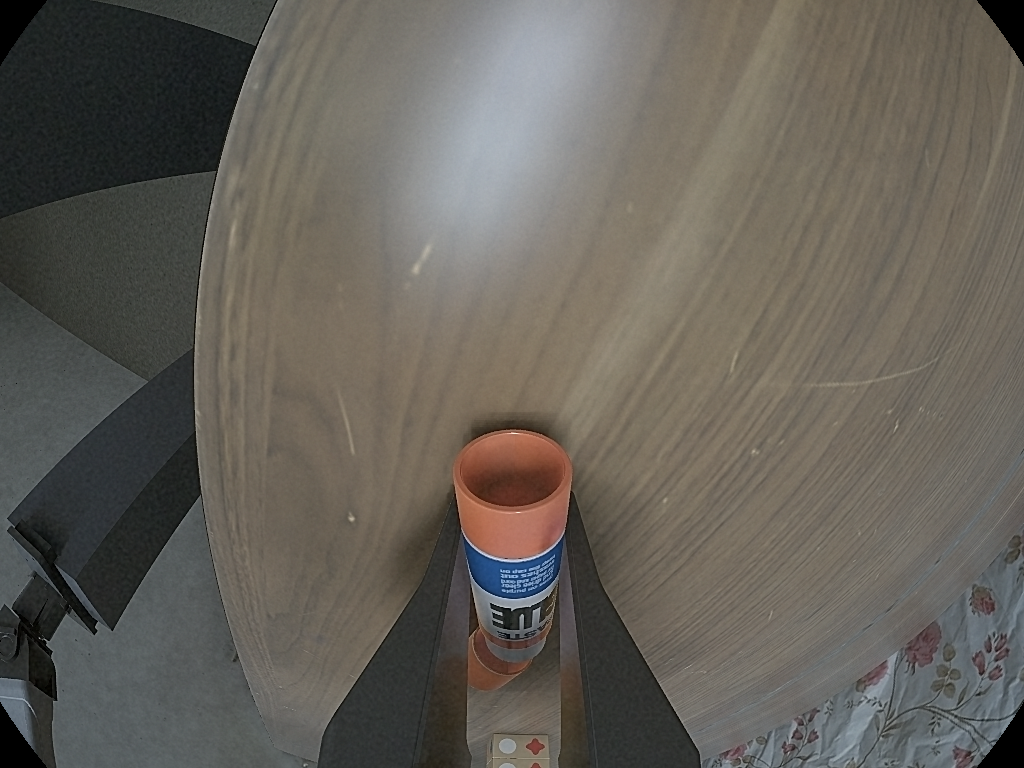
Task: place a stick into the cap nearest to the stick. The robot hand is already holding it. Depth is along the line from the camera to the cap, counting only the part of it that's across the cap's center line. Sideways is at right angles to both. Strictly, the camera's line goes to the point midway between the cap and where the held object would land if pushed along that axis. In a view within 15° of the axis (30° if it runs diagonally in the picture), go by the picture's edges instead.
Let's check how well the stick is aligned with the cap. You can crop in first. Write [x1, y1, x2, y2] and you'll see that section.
[410, 390, 750, 730]
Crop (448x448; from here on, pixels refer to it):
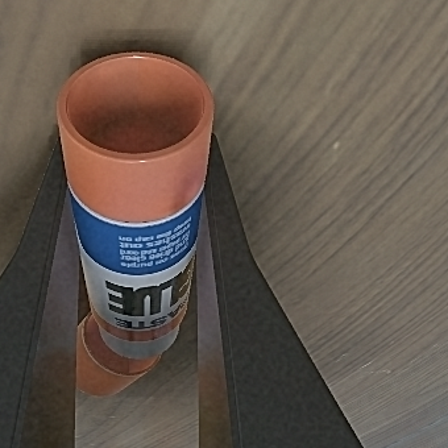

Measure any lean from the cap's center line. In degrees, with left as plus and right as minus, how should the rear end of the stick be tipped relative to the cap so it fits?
-16°

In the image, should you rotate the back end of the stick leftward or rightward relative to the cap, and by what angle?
Rightward, 16°

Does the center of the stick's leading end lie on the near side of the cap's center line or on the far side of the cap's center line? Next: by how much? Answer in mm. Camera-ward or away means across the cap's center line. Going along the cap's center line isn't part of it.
0 mm

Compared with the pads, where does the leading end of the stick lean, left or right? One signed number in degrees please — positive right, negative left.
-1

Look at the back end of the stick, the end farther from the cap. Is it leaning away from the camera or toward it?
Toward it

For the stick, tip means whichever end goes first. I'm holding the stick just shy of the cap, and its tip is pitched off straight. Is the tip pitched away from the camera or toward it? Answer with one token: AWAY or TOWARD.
AWAY

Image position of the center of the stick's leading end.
(139, 323)

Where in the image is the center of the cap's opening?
(124, 337)

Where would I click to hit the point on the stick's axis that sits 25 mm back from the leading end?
(138, 289)

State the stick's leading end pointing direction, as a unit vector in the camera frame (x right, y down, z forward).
[0.01, 0.84, 0.54]

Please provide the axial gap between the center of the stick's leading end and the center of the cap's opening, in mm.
12

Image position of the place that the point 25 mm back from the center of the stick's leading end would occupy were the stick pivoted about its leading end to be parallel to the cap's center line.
(177, 286)

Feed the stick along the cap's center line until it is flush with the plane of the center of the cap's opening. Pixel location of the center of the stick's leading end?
(123, 337)
